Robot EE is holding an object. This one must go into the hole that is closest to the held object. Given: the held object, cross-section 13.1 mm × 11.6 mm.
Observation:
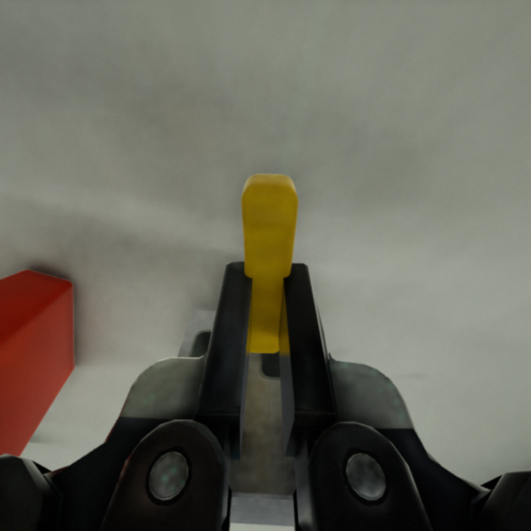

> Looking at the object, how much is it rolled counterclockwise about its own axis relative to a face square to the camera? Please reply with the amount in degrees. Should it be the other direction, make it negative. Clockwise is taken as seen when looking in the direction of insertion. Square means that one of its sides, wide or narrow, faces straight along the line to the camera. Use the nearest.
-1
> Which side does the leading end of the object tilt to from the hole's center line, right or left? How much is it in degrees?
Right, 1°
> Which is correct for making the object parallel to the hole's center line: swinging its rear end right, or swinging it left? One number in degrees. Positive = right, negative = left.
+1
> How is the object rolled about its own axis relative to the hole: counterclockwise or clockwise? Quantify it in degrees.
0°
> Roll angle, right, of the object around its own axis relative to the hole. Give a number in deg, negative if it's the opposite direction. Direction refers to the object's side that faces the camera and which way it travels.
0
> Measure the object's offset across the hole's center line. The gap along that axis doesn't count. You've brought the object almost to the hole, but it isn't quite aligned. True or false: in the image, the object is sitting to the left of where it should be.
True
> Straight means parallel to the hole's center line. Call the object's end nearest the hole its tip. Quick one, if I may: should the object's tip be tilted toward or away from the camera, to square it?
Away
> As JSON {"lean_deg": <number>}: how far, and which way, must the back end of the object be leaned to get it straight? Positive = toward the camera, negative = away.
{"lean_deg": 2}
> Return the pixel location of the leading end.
(263, 340)
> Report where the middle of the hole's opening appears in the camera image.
(283, 355)
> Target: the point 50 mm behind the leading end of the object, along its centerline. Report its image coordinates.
(268, 190)
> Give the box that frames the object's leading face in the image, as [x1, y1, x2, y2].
[245, 325, 278, 357]
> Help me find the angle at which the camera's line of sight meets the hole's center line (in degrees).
32°
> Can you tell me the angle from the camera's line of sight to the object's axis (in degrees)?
37°
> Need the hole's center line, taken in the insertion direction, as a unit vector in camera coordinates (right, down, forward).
[-0.05, 0.78, 0.63]
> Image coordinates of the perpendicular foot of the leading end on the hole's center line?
(285, 341)
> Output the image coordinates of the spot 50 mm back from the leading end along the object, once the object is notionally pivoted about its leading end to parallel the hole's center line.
(272, 194)
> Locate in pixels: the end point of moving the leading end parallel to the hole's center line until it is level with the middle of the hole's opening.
(262, 354)
